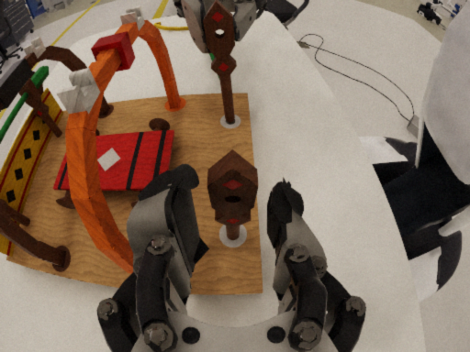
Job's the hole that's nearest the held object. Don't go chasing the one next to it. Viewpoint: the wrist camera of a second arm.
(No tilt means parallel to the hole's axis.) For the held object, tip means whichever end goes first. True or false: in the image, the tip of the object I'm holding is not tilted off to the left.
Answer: True
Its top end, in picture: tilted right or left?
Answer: left
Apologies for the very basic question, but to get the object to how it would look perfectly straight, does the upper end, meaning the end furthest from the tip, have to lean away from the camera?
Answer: No
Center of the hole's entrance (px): (230, 120)
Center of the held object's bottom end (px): (230, 120)
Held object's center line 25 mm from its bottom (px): (228, 103)
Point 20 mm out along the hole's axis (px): (230, 108)
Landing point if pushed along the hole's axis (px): (230, 121)
